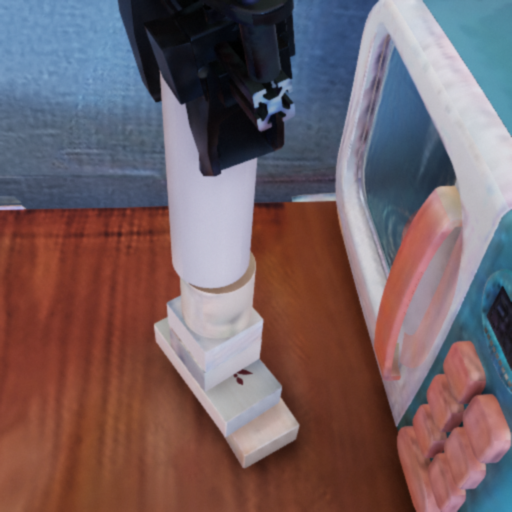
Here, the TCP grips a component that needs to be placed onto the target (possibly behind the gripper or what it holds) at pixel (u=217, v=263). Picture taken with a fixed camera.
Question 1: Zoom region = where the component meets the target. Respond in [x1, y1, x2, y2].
[90, 180, 260, 350]
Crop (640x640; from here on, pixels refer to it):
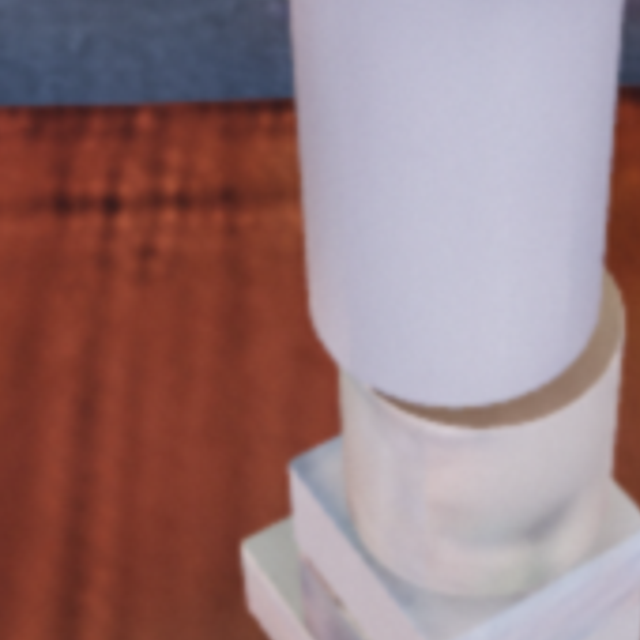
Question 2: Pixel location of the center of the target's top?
(480, 315)
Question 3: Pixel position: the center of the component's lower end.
(455, 296)
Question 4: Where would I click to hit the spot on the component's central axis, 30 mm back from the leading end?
(456, 82)
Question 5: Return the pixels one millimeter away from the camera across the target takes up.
7.5
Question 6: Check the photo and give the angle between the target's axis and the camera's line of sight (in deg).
40°
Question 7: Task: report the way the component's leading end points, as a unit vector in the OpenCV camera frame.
[-0.06, 0.67, 0.74]
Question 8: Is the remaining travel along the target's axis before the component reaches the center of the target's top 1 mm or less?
yes
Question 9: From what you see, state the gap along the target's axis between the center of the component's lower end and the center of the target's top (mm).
0.4 mm
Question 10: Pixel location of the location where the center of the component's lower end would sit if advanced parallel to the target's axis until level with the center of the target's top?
(455, 299)
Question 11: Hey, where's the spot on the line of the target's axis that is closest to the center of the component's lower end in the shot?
(480, 312)
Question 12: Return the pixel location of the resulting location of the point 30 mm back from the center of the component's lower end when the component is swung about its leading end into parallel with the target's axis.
(455, 86)
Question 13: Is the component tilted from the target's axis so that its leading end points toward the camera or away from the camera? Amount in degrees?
toward, 1°
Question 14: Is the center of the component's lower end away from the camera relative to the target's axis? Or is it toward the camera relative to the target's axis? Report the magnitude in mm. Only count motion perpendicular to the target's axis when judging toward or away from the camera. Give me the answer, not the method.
away, 2.2 mm
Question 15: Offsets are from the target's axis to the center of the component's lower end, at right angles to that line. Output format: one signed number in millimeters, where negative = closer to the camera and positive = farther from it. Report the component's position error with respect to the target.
2.2
